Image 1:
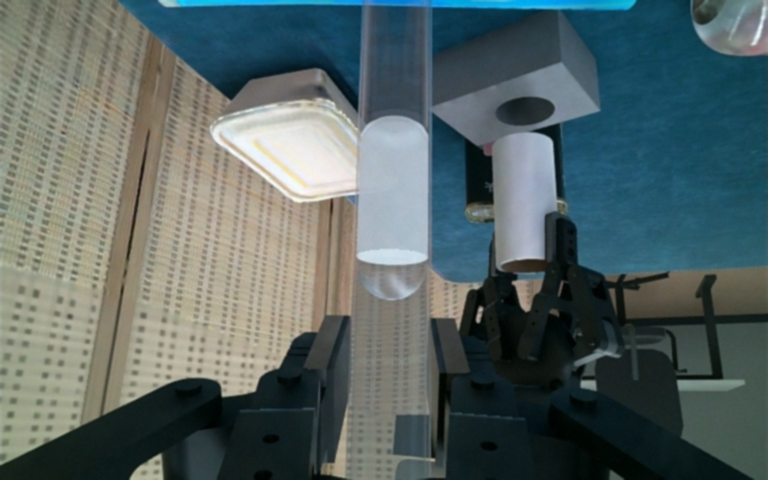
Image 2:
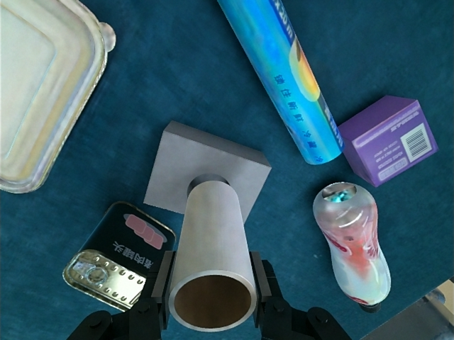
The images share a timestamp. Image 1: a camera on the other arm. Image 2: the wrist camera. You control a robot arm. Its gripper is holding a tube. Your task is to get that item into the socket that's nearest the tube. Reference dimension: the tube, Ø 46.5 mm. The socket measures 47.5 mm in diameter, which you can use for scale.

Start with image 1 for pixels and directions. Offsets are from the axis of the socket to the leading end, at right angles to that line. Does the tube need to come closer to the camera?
No.
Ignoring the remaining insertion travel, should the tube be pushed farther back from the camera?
Yes.
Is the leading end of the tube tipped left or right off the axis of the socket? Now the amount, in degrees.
0°
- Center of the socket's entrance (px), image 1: (524, 111)
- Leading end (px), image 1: (522, 146)
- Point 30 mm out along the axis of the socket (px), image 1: (526, 145)
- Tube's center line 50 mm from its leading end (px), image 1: (525, 206)
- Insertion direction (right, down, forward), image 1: [0.02, -0.96, 0.29]
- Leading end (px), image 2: (213, 203)
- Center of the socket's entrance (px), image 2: (209, 193)
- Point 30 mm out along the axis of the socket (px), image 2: (208, 209)
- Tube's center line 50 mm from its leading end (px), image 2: (213, 241)
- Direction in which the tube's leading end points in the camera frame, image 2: [-0.05, -0.40, 0.92]
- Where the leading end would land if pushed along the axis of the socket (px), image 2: (213, 185)
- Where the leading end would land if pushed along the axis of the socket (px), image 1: (520, 106)
